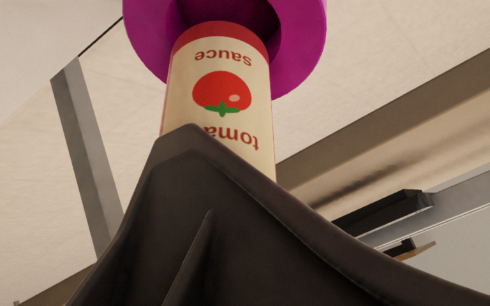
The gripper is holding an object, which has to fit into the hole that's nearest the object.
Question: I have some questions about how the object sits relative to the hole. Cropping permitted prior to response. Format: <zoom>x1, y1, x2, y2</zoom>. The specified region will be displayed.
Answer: <zoom>110, 0, 320, 210</zoom>
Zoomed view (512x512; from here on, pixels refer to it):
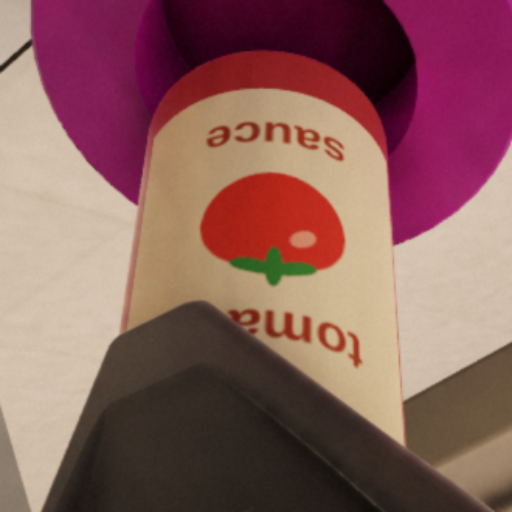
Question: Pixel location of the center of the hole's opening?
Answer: (275, 82)
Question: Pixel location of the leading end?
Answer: (268, 145)
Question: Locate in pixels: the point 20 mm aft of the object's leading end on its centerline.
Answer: (263, 253)
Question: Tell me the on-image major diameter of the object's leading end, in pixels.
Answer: 236
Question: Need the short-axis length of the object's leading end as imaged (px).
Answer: 186
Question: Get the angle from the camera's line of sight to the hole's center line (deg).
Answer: 36
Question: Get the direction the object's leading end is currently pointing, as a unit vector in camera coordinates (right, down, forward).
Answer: [-0.01, -0.77, 0.63]
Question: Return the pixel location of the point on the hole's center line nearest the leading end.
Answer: (272, 93)
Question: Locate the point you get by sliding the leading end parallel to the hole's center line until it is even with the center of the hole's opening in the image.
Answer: (270, 134)
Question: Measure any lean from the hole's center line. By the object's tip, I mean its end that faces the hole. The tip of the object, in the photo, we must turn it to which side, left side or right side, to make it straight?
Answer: right
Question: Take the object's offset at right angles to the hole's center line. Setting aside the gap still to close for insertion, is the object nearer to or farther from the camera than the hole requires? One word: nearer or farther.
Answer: farther
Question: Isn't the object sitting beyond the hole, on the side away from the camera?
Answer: Yes
